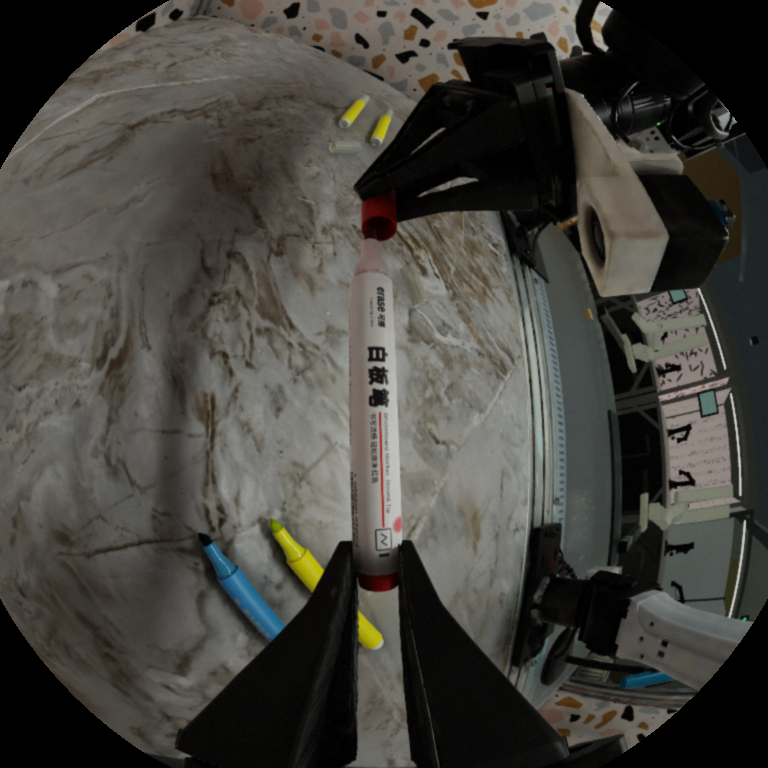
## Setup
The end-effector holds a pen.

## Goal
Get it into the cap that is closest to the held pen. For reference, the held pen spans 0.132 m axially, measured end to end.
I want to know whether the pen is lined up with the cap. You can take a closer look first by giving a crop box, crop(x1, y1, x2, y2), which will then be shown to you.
crop(320, 160, 450, 290)
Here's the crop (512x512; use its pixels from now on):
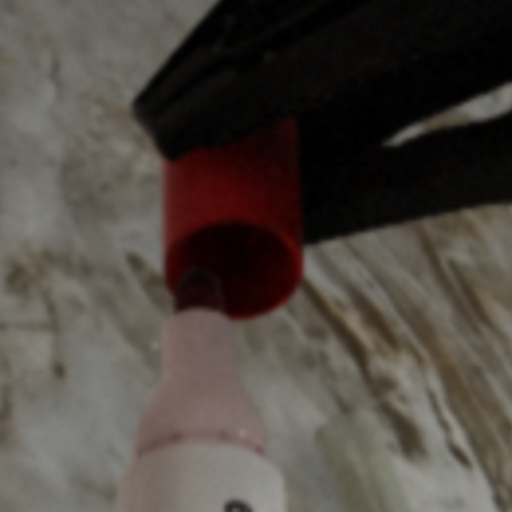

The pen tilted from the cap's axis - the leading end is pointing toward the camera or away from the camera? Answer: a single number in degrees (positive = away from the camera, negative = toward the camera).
-10

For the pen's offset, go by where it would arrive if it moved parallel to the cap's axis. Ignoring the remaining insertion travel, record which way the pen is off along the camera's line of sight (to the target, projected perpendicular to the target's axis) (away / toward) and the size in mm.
Toward, 6 mm

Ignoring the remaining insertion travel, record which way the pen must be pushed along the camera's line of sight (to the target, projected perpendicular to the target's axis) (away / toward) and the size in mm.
Away, 6 mm

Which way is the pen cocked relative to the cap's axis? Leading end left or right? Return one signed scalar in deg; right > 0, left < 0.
0
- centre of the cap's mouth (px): (233, 271)
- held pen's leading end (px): (198, 271)
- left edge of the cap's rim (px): (172, 273)
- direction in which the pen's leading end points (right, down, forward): [-0.03, -0.98, 0.20]
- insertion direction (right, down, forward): [-0.03, -0.93, 0.37]
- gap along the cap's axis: 7 mm
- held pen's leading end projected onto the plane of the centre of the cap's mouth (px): (197, 230)
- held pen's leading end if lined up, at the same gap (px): (235, 312)
